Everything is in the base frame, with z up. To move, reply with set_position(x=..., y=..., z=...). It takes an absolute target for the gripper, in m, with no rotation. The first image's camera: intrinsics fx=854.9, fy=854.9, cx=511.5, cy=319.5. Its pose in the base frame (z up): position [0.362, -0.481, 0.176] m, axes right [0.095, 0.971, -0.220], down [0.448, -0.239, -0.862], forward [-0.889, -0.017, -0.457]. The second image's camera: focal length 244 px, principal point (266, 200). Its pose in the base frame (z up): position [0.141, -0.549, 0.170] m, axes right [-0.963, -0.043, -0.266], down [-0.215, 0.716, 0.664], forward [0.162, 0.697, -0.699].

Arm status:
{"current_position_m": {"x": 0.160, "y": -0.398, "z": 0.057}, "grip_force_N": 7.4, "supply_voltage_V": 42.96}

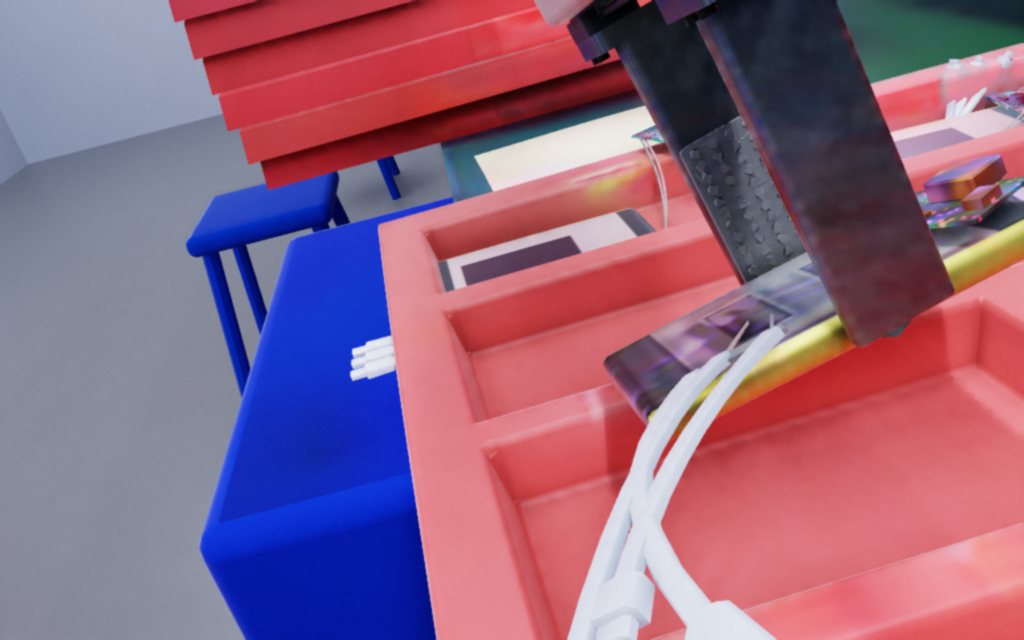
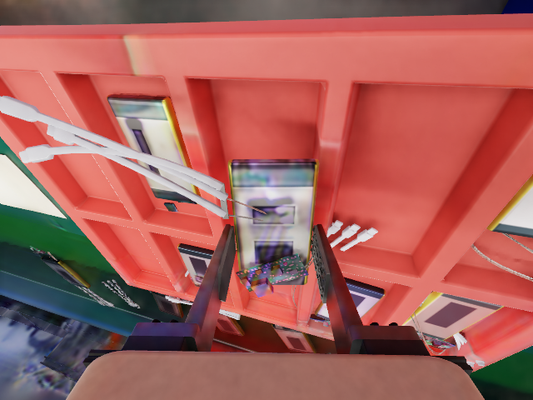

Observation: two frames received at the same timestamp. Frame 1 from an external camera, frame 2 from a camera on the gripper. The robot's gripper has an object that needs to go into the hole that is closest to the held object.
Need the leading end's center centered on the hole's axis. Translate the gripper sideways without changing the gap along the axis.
set_position(x=0.179, y=-0.410, z=0.057)
